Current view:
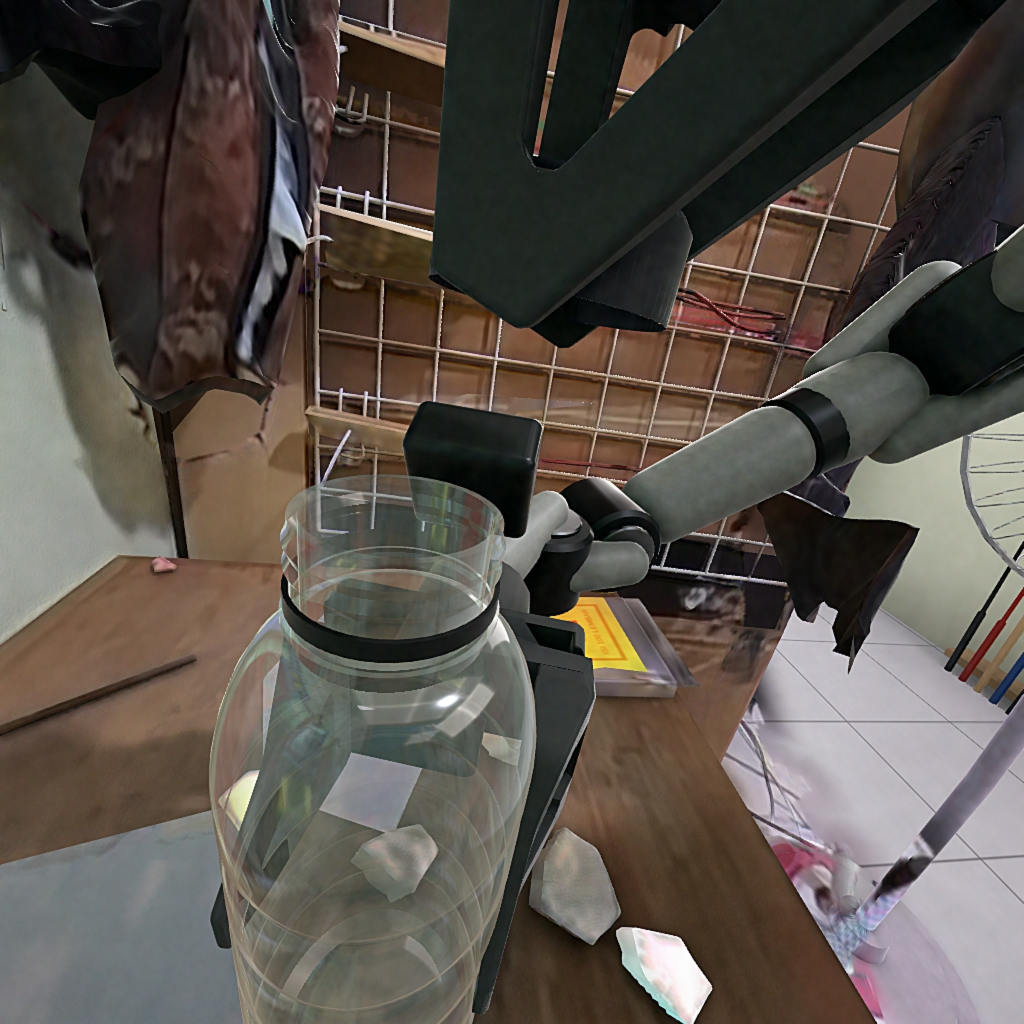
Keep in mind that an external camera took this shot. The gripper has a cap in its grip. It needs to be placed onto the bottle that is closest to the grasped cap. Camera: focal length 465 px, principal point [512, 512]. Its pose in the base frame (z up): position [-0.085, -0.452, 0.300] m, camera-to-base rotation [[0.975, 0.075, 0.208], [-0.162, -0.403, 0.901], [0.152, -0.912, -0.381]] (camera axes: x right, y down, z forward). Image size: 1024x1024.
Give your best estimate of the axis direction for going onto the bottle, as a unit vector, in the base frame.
[0.00, 0.00, -1.00]
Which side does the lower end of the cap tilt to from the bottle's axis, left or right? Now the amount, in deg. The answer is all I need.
left, 3°
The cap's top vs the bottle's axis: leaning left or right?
right
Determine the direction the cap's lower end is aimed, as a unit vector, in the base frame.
[-0.06, -0.05, -1.00]
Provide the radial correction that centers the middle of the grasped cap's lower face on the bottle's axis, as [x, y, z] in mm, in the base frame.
[-20.8, -4.3, 0.0]
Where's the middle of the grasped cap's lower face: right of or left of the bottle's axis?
right
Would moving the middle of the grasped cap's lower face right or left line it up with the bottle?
left
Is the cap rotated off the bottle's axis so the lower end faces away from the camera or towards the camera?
towards
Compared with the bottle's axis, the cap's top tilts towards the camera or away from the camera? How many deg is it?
away, 3°
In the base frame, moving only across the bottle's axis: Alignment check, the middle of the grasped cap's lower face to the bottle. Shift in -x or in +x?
-x
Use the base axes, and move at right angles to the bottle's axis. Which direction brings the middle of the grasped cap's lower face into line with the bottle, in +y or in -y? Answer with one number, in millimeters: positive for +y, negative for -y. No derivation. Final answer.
-4
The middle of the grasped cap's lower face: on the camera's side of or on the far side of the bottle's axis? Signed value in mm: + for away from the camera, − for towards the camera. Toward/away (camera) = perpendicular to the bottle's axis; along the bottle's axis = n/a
7
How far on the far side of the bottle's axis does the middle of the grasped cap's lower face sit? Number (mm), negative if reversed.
7
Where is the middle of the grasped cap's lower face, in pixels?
[547, 306]
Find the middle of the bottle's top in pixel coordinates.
[401, 510]
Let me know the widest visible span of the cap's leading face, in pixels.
245 px
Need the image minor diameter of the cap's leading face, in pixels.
26 px
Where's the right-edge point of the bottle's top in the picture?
[505, 522]
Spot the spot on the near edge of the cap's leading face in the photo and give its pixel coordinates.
[568, 294]
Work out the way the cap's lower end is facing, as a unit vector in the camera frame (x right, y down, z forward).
[-0.20, 0.92, 0.32]
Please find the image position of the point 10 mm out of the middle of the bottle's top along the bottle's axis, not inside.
[404, 455]
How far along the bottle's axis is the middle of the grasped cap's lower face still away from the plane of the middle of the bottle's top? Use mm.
36 mm
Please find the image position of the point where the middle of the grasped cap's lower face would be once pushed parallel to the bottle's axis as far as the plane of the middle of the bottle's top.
[513, 509]
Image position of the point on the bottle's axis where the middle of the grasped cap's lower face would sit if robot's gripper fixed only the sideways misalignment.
[416, 282]
